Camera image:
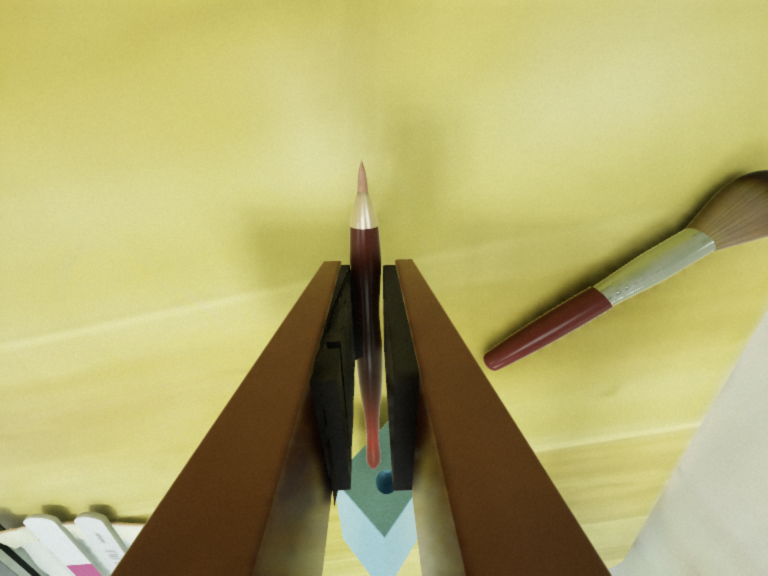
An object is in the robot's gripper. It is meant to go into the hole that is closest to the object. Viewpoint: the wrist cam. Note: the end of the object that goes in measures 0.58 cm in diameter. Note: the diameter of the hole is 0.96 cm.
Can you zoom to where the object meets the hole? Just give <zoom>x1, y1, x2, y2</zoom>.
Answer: <zoom>320, 390, 450, 520</zoom>
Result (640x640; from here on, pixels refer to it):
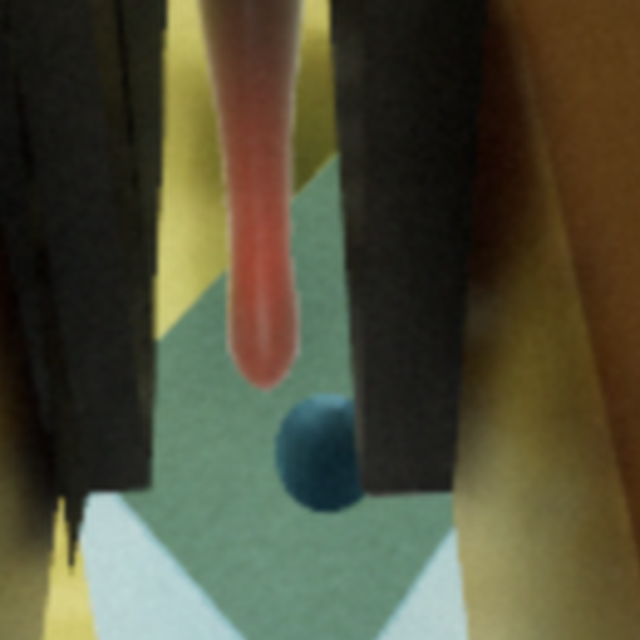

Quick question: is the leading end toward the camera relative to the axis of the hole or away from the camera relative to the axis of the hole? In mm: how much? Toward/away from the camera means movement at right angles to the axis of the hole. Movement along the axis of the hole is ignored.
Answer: Toward, 4.2 mm

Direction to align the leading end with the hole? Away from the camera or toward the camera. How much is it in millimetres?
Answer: Away, 4.2 mm

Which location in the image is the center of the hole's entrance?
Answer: [327, 451]

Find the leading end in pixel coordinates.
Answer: [266, 386]

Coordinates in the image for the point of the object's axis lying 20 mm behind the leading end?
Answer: [259, 236]

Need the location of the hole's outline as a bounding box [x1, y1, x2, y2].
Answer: [275, 394, 380, 512]

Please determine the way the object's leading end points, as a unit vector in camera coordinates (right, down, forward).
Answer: [0.01, 0.88, 0.48]

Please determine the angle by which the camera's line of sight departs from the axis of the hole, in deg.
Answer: 26°

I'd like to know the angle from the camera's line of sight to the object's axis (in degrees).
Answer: 27°

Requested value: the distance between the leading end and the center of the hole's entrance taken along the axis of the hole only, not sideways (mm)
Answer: 18.7 mm
